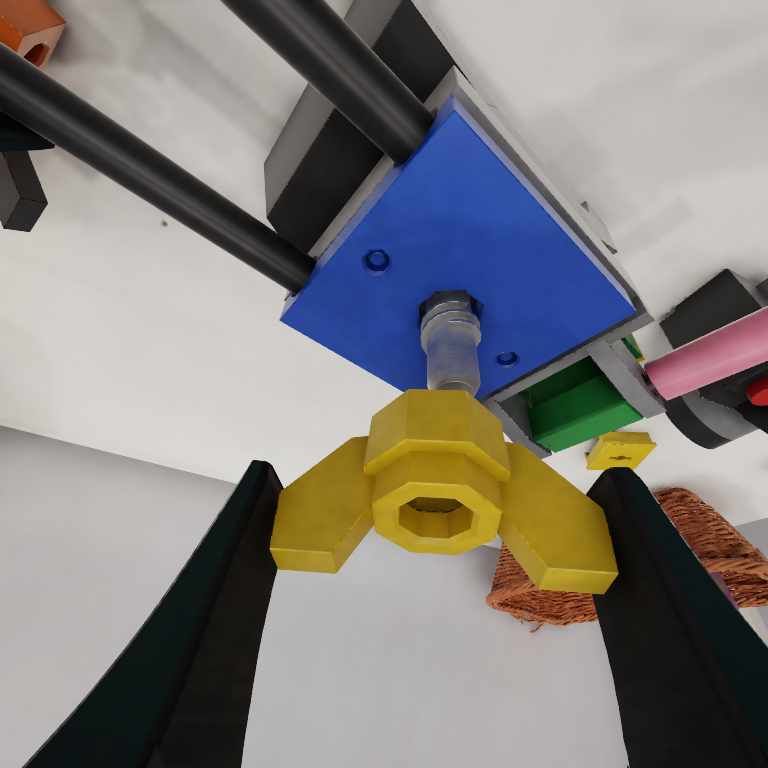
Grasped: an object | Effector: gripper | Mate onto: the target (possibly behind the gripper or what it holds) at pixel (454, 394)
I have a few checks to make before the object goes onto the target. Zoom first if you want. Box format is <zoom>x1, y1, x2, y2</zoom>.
<zoom>300, 230, 630, 560</zoom>
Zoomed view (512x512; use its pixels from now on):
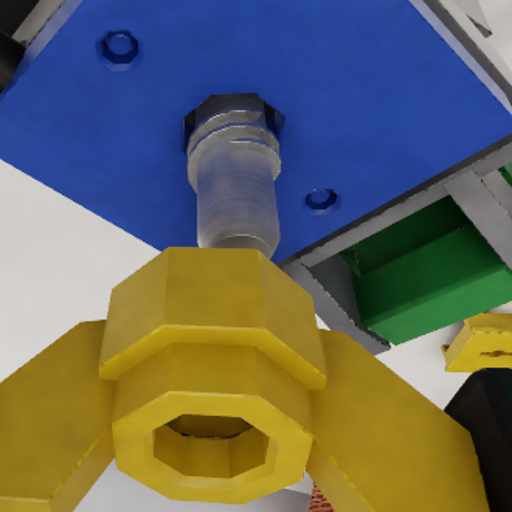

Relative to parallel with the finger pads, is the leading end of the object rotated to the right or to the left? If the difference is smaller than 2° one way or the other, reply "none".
none

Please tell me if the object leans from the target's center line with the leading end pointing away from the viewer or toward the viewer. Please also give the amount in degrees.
12° away

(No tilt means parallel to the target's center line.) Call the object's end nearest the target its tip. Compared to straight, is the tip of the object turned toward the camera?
No
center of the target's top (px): (239, 255)
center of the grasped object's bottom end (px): (208, 318)
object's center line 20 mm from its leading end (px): (209, 413)
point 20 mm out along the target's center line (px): (246, 347)
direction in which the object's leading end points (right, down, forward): [0.09, -0.63, 0.77]
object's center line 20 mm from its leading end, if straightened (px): (211, 426)
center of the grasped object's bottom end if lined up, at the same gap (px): (244, 317)
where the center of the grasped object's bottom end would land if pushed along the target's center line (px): (206, 256)
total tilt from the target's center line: 12°
